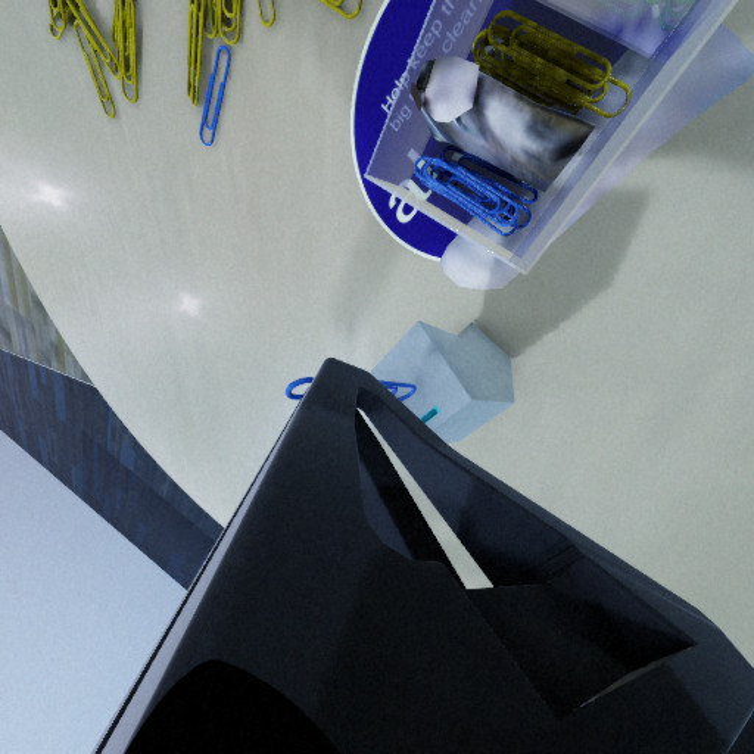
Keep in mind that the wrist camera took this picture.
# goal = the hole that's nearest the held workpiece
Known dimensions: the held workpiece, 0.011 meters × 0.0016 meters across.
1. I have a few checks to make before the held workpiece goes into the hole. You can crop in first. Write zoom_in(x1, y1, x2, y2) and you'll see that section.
zoom_in(380, 330, 530, 480)
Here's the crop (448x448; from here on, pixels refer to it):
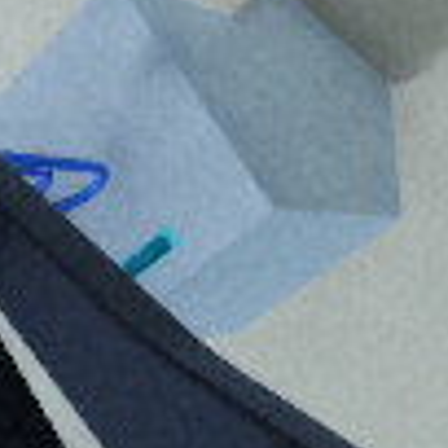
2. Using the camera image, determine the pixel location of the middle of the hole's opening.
(134, 266)
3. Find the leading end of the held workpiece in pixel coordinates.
(94, 191)
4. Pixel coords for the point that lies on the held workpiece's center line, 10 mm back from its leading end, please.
(42, 187)
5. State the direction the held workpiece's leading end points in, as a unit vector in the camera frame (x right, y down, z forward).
[0.68, 0.08, 0.73]
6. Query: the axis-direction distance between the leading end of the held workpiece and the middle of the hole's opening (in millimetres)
2.6 mm
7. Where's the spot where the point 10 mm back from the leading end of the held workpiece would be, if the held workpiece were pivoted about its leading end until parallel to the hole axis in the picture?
(42, 186)
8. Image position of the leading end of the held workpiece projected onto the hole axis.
(122, 267)
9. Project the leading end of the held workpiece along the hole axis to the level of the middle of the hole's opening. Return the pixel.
(106, 192)
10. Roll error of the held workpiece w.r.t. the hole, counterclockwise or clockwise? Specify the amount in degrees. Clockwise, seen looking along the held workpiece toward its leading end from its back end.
Clockwise, 3°
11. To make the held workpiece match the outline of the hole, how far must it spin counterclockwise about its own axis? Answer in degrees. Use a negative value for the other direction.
3
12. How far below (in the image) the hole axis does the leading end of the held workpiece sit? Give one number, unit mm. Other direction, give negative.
-9.1
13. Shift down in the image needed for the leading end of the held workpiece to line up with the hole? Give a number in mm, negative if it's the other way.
9.1
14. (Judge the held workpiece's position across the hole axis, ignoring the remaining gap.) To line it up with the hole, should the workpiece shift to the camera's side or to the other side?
the camera's side
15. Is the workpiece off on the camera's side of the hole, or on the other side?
the other side
